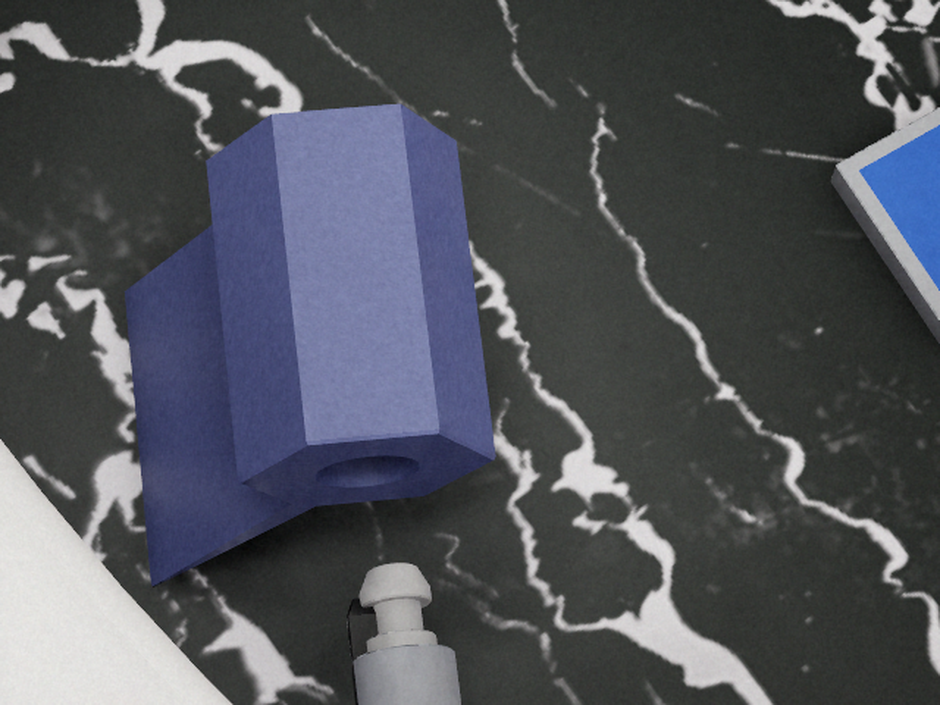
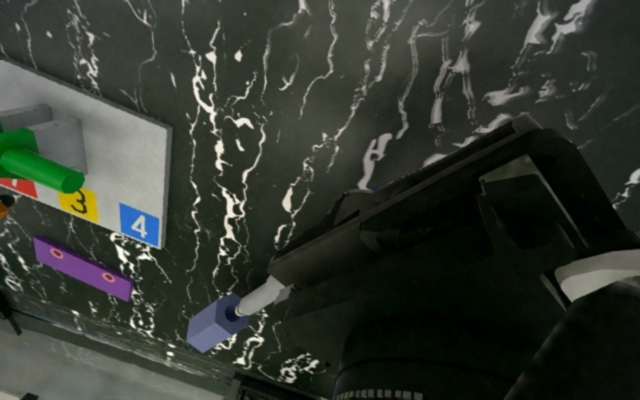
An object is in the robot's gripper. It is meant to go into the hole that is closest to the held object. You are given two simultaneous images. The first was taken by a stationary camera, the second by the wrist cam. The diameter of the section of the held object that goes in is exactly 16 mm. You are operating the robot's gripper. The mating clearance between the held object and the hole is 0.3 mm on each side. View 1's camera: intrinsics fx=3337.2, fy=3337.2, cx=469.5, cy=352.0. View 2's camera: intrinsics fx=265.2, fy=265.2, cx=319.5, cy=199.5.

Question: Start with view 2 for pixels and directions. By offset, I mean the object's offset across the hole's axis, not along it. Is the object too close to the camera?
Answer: Yes.

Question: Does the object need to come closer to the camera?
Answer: No.

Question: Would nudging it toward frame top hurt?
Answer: No
